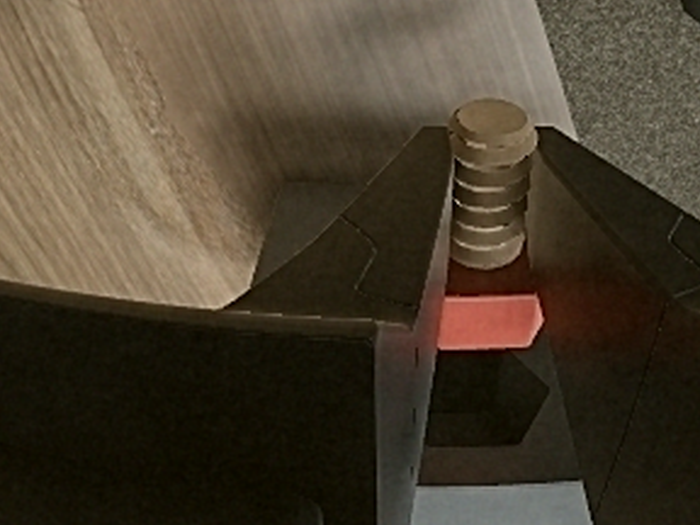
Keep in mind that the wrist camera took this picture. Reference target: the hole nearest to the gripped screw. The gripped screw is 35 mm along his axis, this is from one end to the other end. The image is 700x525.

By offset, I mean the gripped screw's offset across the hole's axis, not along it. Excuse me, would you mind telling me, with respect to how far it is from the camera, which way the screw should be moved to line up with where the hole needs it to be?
Farther from the camera
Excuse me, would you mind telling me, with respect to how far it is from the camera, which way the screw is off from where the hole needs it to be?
Too near the camera
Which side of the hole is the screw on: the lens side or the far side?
the lens side
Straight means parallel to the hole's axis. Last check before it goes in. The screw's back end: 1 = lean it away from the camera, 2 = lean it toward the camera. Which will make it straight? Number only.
1
